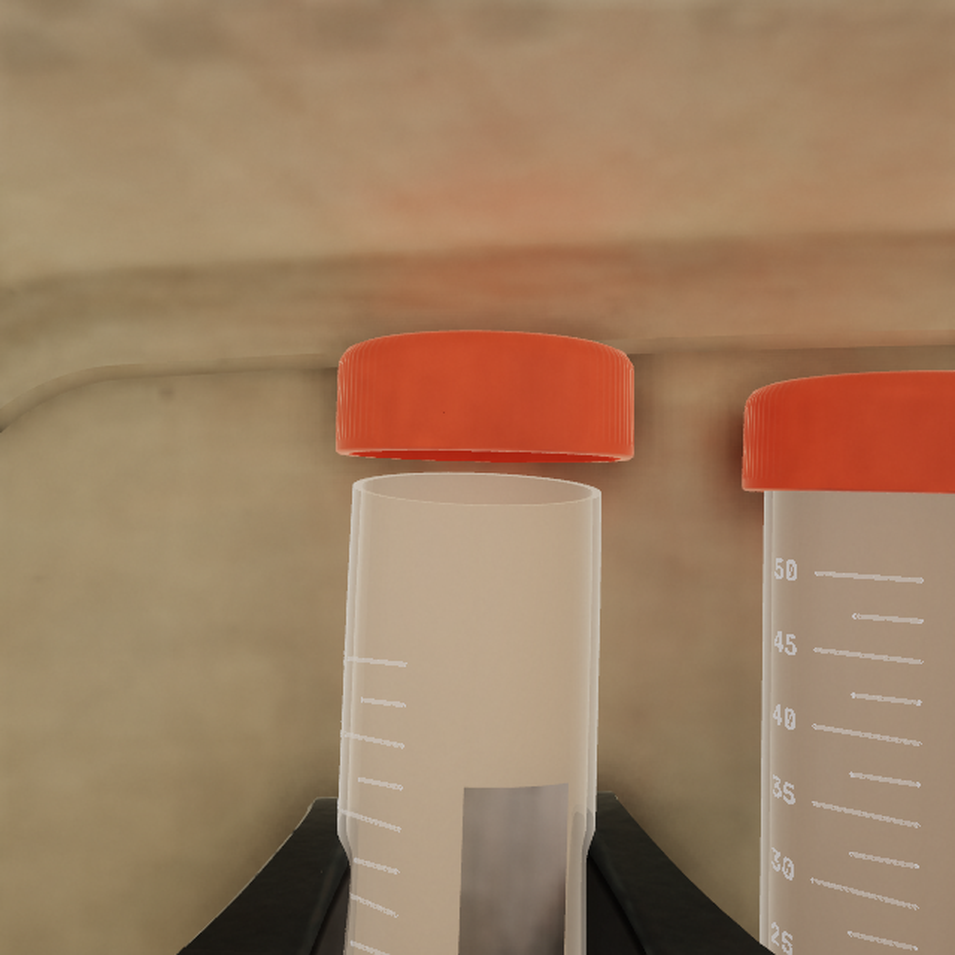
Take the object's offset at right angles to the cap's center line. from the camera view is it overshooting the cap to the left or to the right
to the left

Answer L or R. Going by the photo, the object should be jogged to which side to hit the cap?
R

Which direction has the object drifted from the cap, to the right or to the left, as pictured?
It has drifted to the left.

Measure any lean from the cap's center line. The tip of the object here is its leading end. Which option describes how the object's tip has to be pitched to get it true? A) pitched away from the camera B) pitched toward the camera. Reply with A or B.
B

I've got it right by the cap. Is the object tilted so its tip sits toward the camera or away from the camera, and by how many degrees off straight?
Tip away from the camera, 7°

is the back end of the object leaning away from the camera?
no
